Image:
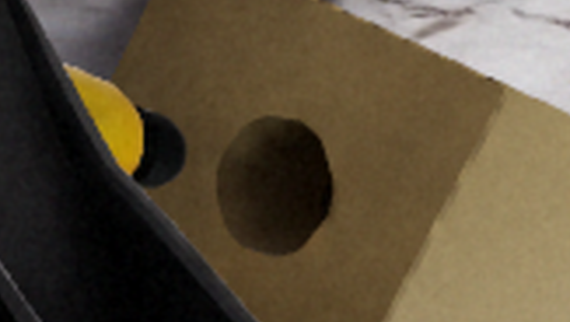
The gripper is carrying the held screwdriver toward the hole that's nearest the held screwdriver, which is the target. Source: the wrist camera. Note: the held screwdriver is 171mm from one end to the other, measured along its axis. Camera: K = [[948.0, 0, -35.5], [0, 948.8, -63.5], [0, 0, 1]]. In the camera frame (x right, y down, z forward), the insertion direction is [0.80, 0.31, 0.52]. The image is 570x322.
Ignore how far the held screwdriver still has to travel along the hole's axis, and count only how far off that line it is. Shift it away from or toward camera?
Toward

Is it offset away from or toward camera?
Away

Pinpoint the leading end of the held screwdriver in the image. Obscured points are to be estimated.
(168, 153)

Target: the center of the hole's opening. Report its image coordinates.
(271, 184)

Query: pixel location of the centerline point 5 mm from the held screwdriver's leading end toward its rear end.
(146, 149)

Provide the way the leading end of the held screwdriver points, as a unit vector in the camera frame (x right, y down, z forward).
[0.80, 0.27, 0.54]

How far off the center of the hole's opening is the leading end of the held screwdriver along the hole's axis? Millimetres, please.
16.4 mm

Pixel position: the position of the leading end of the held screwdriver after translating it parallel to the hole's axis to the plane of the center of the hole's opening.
(234, 172)
